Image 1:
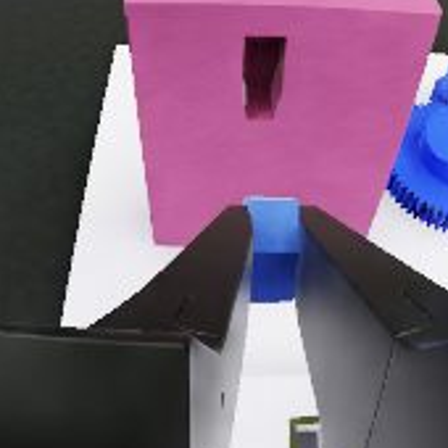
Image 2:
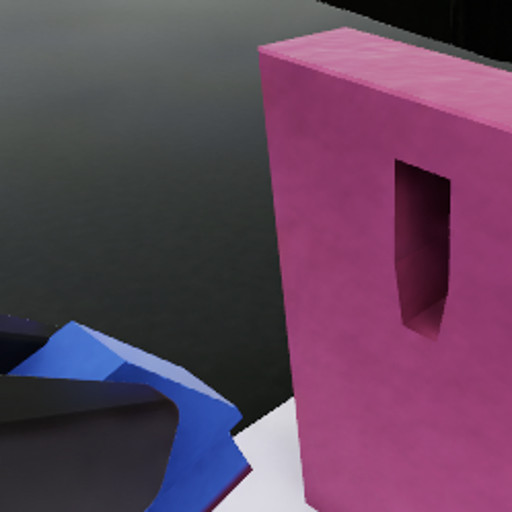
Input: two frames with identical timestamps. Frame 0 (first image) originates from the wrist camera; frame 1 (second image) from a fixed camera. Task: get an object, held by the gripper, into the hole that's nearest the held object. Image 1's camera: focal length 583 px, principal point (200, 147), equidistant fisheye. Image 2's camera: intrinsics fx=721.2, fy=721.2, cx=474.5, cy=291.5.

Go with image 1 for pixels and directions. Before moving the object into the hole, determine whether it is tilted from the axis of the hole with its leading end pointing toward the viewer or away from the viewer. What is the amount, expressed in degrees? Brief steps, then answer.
If it were straight, the object would be seen about 52° from end-on
It's seen about 68° from end-on
Its back end leans 68 - 52 = 16° away from the viewer, so its leading end points toward the viewer
Answer: Toward, 16 degrees
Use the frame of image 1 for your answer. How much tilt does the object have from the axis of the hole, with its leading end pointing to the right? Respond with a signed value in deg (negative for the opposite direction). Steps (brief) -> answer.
Leading end at (267, 195)
20 mm back along its center line: (269, 292)
If it were straight, that would be at (270, 281)
The difference has a component of 1.5 px to the left
At about 5.37 px/mm, that's 1.5 / 5.37 = 0.3 mm
Its back end leans asin(0.3 / 20) = 1° that way, so its leading end points to the right
Answer: 1
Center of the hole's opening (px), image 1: (263, 80)
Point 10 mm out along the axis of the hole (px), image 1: (264, 108)
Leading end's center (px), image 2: (207, 381)
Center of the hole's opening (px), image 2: (421, 257)
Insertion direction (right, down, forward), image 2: [0.60, -0.41, 0.69]
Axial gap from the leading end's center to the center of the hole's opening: 35.1 mm
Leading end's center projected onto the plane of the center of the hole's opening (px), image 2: (420, 258)
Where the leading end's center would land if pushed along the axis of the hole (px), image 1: (262, 81)
